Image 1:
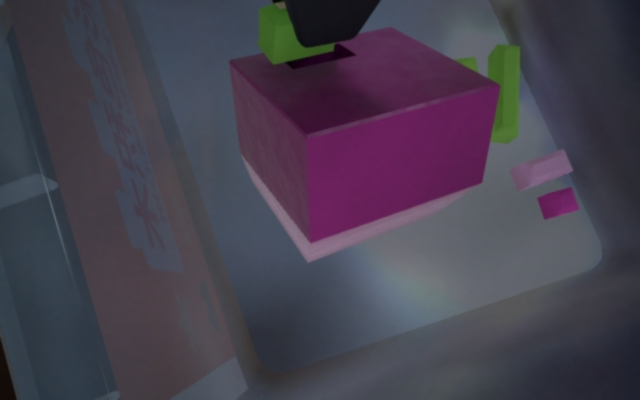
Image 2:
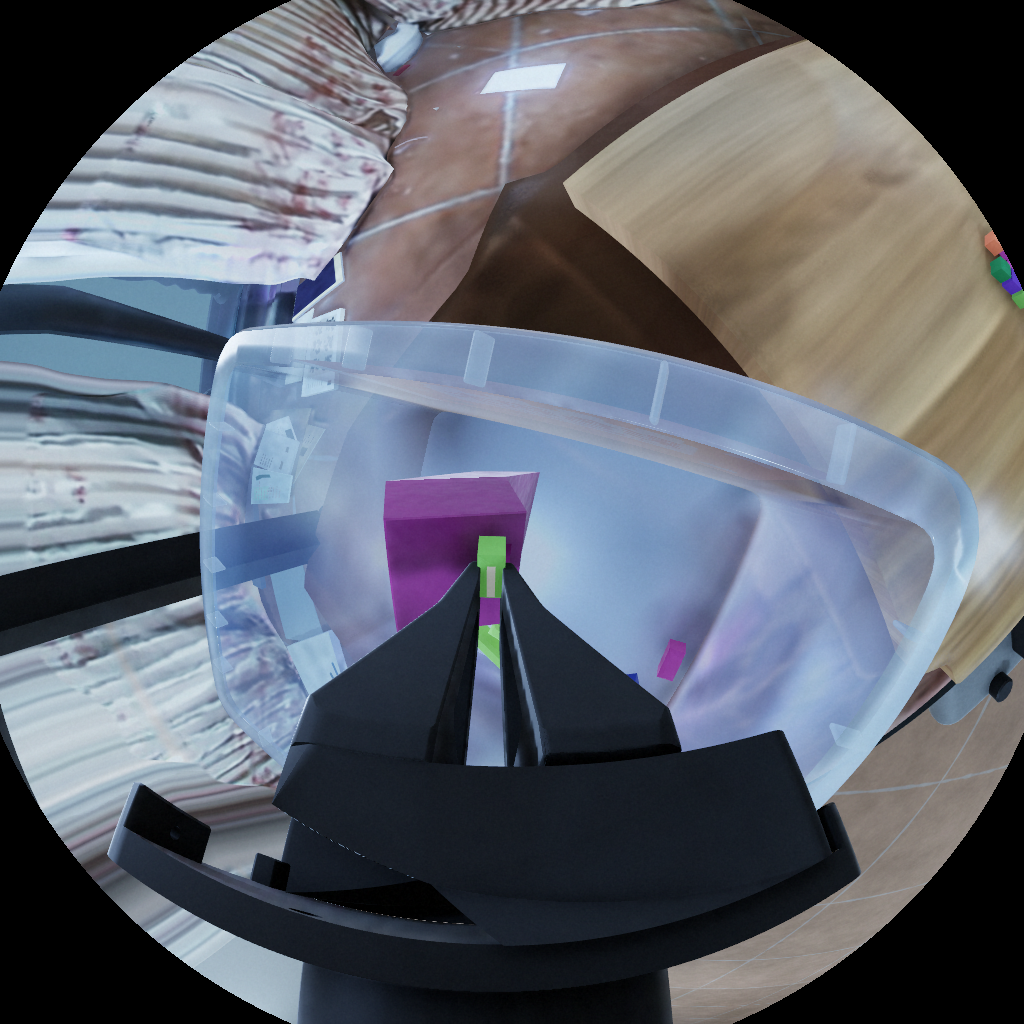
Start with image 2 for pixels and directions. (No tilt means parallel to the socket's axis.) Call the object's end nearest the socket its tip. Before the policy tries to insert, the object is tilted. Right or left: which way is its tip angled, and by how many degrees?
Right, 13 degrees
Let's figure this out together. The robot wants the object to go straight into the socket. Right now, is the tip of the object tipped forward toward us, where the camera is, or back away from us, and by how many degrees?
Back away from us, 4 degrees.
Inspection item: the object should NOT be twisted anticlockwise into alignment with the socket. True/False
True
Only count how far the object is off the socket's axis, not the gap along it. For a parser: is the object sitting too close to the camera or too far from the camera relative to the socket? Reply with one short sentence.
It is too close to the camera.
